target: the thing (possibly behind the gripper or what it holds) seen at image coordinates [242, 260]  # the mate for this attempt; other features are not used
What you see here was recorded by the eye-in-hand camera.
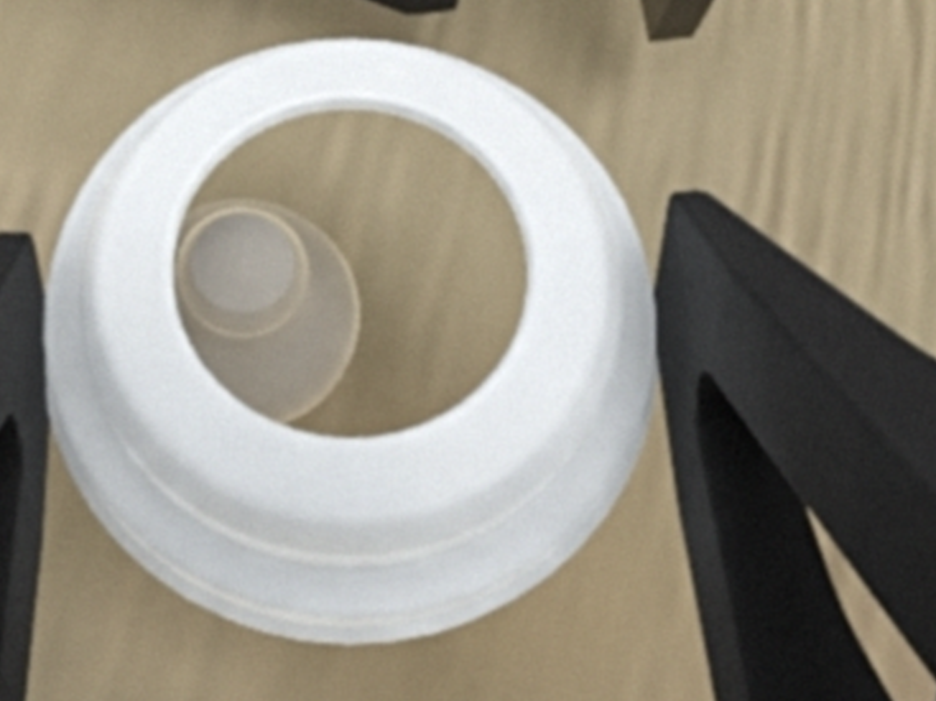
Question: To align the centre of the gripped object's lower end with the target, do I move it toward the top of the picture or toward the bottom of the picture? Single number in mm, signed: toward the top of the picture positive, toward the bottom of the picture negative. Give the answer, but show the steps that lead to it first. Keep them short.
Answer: Leading end at [349, 343], target at [242, 260]
Gap along the axis ≈ 7.7 mm
Pushed straight on, it lands at [343, 357]
Its miss has a component of 93.2 px toward the bottom of the picture
Scale that way ≈ 10.66 px/mm
Offset = 93.2 / 10.66 = 8.7 mm
Answer: +8.7
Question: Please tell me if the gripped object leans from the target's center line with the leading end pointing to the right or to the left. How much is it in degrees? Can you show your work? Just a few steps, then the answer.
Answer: Leading end at [349, 343]
20 mm back along its center line: [351, 277]
If it were straight, that would be at [369, 295]
The difference has a component of 18.7 px to the left
At about 14.01 px/mm, that's 18.7 / 14.01 = 1.3 mm
Its top leans asin(1.3 / 20) = 4° that way, so its leading end points to the right
Answer: Right, 4°
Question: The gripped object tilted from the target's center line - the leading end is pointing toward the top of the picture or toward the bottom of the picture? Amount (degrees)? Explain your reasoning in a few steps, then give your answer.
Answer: Leading end at [349, 343]
20 mm back along its center line: [351, 277]
If it were straight, that would be at [369, 295]
The difference has a component of 17.7 px toward the top of the picture
At about 13.46 px/mm, that's 17.7 / 13.46 = 1.3 mm
Its top leans asin(1.3 / 20) = 4° that way, so its leading end points toward the bottom of the picture
Answer: Down, 4°
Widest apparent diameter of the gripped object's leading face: 604 px
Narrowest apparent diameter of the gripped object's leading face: 570 px
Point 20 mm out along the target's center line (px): [242, 202]
